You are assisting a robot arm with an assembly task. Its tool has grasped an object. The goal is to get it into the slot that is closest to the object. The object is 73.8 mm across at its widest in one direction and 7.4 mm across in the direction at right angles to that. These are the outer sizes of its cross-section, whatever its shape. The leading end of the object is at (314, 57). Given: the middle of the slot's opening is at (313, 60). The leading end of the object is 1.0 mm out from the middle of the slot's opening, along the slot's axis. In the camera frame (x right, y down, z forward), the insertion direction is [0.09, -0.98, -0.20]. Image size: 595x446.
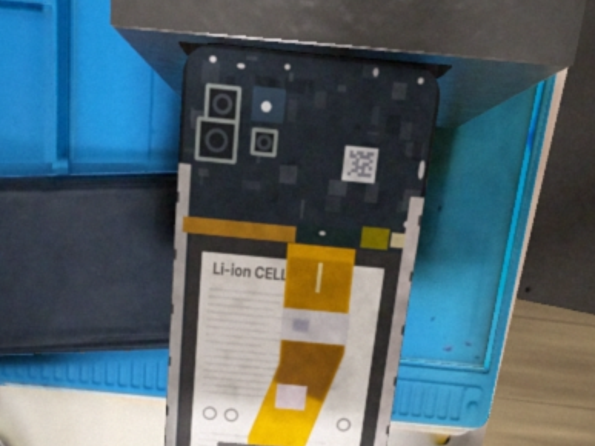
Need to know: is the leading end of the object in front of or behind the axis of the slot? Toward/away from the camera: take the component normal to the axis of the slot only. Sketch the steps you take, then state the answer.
Leading end at (314, 57), slot at (313, 60)
Gap along the axis ≈ 1.0 mm
Pushed straight in, it lands at (314, 53)
Its miss has a component of 7.6 px toward the viewer
Scale that way ≈ 1.15 px/mm
Offset = 7.6 / 1.15 = 6.6 mm
Answer: In front
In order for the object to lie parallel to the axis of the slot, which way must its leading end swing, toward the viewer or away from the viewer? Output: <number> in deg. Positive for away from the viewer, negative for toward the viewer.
0
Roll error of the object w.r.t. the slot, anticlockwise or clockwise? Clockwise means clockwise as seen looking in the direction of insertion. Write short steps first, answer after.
Across its leading end, its midline runs from (200, 45) to (426, 68)
Matched to the slot, that would run from (201, 46) to (428, 67)
So it's rolled about 2° clockwise
Answer: Clockwise
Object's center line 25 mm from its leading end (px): (305, 147)
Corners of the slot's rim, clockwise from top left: (177, 41), (453, 65), (439, 78), (187, 56)
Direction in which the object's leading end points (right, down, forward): [0.09, -0.98, -0.20]
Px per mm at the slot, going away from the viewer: 1.1
